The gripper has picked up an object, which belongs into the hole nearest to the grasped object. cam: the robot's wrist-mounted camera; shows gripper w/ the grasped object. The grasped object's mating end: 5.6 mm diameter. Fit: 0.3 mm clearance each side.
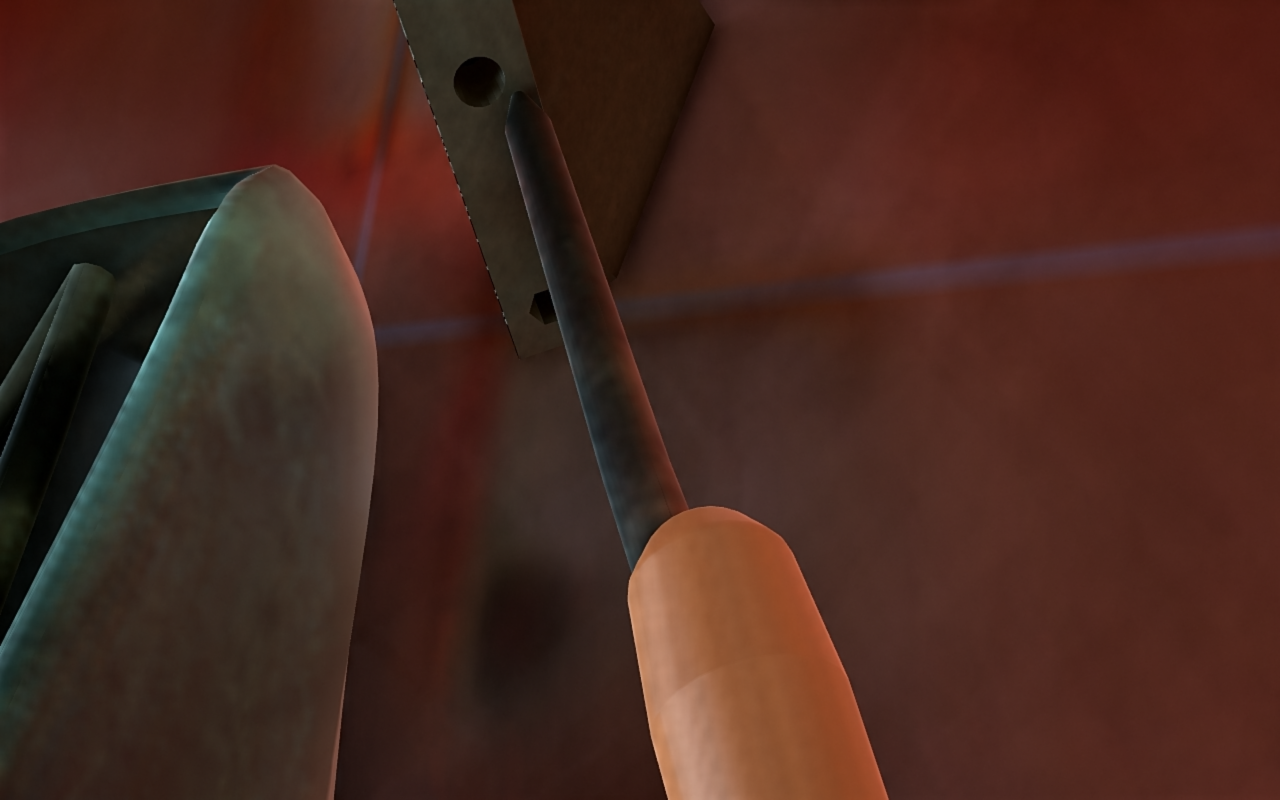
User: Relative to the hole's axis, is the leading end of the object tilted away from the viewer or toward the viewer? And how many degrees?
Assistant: 4° toward
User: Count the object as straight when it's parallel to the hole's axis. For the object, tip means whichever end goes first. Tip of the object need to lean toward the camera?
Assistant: No
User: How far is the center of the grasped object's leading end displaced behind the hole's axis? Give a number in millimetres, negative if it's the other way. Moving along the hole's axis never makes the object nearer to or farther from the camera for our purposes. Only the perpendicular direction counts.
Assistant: 4
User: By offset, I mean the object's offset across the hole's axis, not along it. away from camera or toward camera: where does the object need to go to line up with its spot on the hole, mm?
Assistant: toward camera, 4 mm
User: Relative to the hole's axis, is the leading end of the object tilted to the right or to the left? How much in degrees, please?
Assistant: 5° right
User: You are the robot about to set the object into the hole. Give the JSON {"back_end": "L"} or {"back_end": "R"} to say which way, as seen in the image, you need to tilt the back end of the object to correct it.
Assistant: {"back_end": "R"}
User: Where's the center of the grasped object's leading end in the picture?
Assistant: [519, 98]
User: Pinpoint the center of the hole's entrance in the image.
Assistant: [479, 82]
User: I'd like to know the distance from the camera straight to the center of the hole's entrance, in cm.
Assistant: 14.3 cm
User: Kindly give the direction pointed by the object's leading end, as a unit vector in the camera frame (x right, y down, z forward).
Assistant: [-0.21, -0.66, 0.73]
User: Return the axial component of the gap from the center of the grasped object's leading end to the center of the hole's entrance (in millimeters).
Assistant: 1
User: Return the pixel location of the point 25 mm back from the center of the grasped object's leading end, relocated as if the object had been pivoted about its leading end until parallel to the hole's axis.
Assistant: [562, 185]
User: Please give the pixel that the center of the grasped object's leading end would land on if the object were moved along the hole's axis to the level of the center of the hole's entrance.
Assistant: [517, 95]
